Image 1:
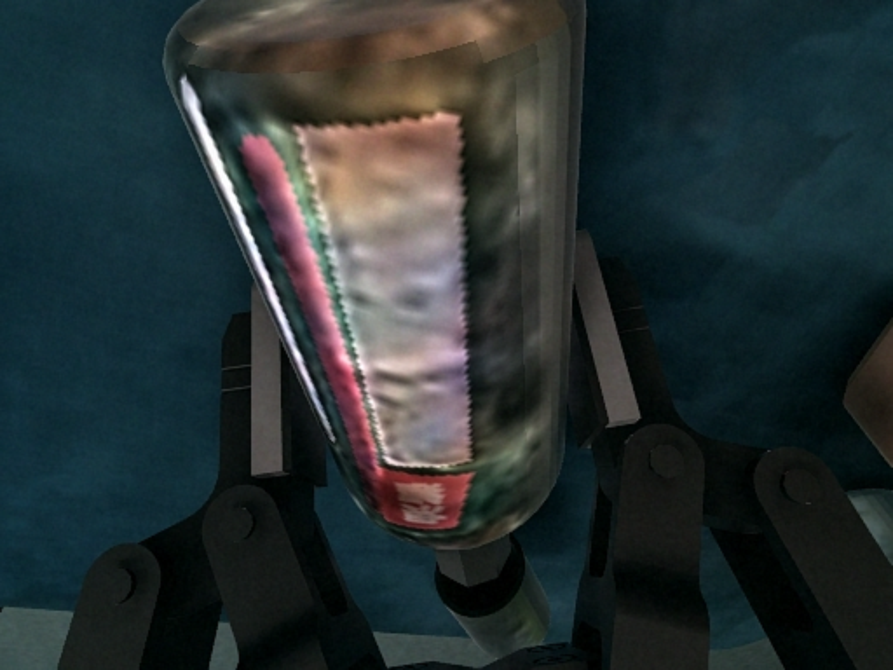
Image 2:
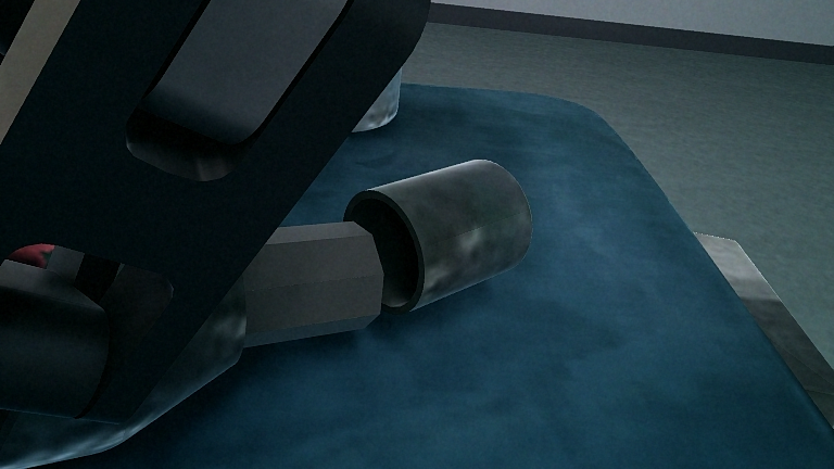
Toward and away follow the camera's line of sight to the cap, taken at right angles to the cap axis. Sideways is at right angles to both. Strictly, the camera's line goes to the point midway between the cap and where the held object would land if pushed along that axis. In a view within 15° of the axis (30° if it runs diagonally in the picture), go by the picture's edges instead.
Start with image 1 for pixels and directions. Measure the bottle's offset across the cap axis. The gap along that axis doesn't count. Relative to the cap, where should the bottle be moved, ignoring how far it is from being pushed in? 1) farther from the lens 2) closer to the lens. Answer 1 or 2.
2
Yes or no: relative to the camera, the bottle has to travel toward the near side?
Yes
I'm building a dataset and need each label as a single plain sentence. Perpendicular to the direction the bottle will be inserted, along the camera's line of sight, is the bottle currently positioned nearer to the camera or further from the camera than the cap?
It is positioned further from the camera.
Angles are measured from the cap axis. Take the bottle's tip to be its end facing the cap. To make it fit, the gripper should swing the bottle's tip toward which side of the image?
Right
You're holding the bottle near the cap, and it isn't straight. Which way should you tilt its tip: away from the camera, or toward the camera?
toward
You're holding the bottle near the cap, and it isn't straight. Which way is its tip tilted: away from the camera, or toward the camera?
away
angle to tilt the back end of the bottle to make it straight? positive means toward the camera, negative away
-9.3°
